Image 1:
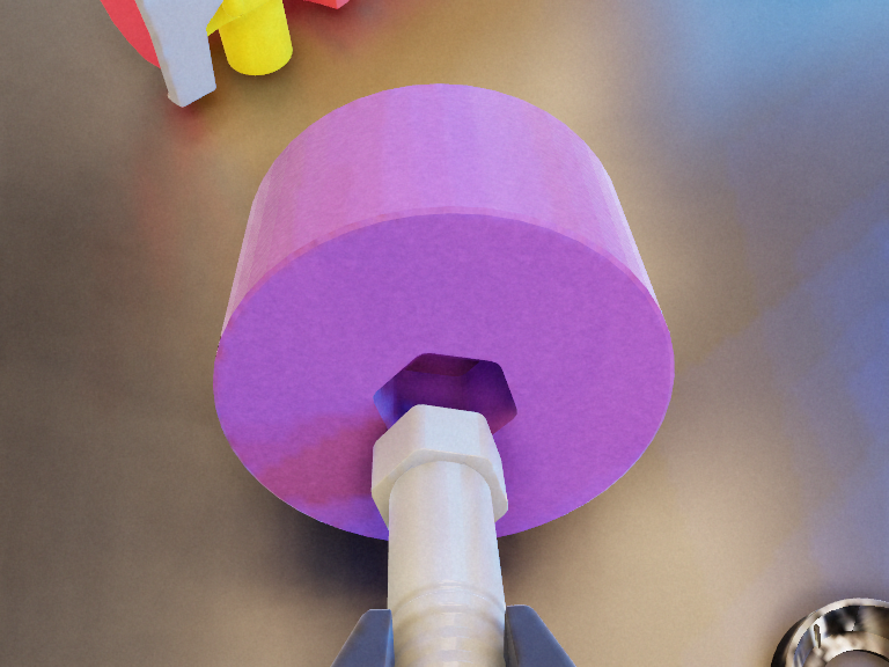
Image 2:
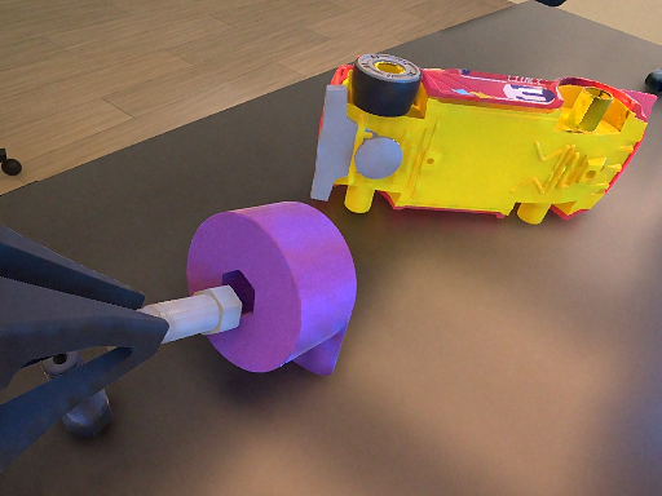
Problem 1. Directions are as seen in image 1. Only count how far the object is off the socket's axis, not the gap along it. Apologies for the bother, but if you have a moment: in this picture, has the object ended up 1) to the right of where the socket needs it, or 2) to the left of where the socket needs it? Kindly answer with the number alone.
2
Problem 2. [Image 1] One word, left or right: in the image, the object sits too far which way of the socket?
left
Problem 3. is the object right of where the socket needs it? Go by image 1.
no
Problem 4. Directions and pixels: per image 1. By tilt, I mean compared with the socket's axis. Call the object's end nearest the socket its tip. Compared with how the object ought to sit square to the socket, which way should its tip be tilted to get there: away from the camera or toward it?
Toward it
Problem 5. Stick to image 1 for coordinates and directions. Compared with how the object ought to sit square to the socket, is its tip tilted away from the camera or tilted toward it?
Away from the camera
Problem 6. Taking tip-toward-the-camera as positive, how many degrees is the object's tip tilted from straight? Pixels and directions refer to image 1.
-9 degrees
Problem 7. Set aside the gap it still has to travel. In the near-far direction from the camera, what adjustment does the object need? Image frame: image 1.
Move it nearer the camera.
